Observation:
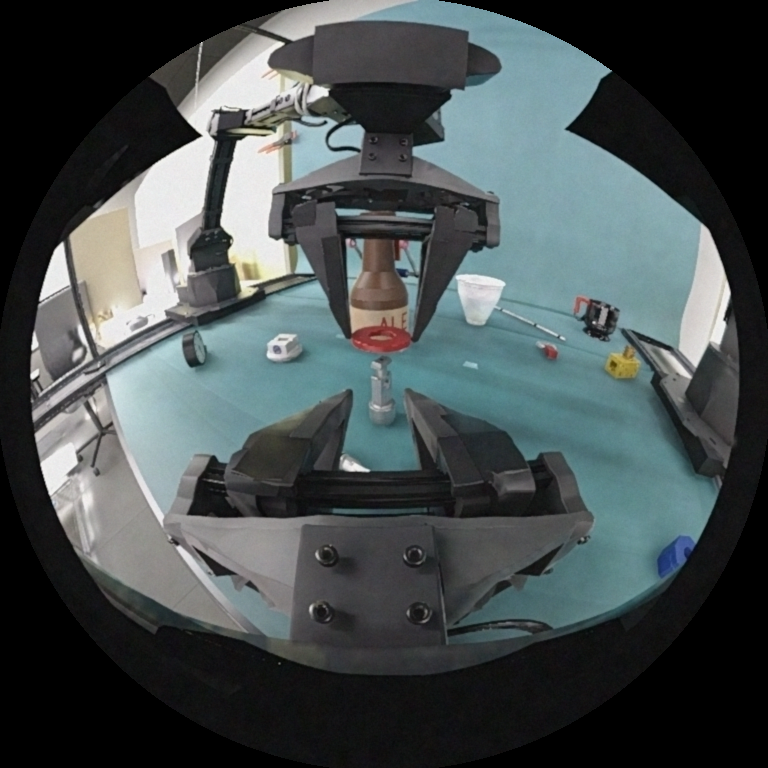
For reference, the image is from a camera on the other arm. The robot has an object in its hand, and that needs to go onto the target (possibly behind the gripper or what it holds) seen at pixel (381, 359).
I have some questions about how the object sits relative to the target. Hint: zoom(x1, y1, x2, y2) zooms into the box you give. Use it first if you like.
zoom(330, 270, 430, 370)
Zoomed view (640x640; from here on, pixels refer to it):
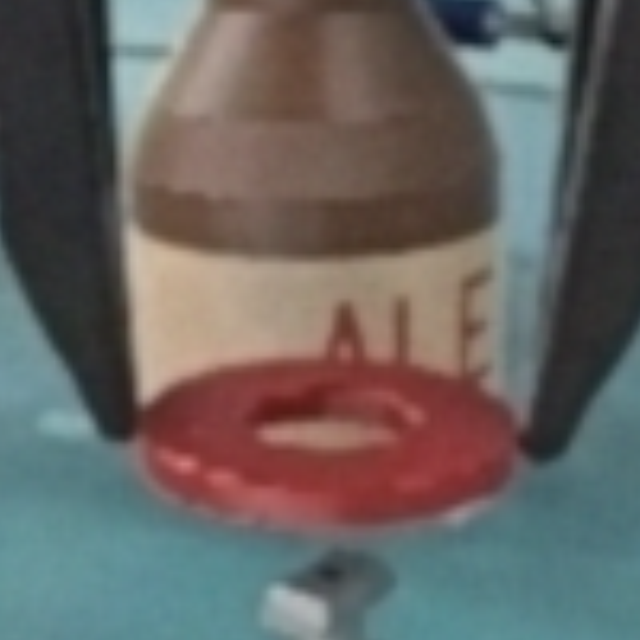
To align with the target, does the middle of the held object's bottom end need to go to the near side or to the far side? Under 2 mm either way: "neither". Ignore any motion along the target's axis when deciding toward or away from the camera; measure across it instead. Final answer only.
Near side
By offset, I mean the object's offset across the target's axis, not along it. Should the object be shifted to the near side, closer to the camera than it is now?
Yes
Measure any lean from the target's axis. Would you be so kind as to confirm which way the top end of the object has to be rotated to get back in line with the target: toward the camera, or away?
Toward
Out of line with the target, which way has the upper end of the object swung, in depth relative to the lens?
Away from the lens
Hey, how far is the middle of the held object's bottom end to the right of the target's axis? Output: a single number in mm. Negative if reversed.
0.2
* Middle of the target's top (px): [329, 573]
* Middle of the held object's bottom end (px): [328, 454]
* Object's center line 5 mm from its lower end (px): [329, 413]
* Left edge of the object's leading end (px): [137, 452]
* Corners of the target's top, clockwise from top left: [267, 587], [335, 543], [389, 559], [322, 605]
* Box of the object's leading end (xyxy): [138, 391, 517, 531]
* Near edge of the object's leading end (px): [330, 532]
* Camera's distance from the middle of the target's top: 19.6 cm
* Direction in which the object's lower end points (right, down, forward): [-0.02, 0.86, 0.51]
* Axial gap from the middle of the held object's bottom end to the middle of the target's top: 12.3 mm
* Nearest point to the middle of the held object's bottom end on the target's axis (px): [327, 475]
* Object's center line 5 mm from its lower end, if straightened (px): [328, 413]
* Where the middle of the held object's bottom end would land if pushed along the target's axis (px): [330, 550]
